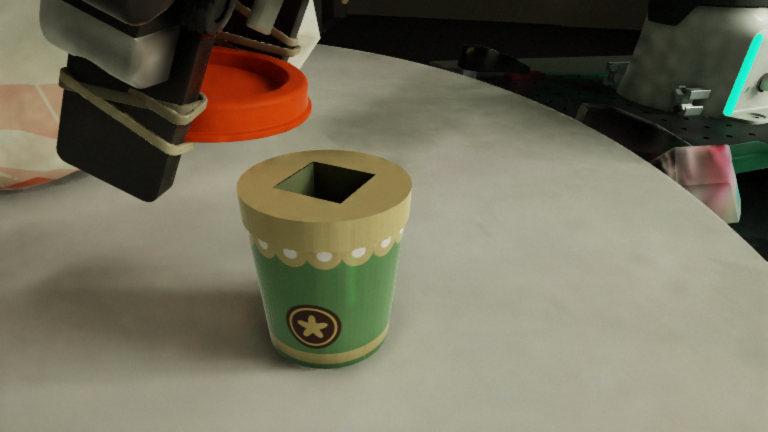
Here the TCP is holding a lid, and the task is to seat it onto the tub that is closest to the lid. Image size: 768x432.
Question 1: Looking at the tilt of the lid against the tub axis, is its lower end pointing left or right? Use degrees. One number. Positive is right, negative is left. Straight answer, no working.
-6
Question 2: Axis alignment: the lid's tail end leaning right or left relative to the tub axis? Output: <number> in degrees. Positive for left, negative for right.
-6
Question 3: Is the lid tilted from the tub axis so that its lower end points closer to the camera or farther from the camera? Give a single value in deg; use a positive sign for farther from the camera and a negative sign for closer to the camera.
3
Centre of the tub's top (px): (325, 180)
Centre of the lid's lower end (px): (202, 100)
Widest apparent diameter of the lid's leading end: 233 px
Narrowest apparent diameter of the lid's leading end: 73 px
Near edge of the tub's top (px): (338, 221)
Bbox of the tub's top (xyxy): [236, 149, 412, 222]
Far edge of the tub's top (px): (316, 149)
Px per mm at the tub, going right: 3.7
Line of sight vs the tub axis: 66°
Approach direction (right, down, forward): [-0.03, 0.88, 0.47]
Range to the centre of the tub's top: 14.2 cm
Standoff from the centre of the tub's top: 22 mm
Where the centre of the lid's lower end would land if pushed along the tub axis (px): (214, 185)
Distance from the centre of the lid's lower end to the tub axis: 29 mm
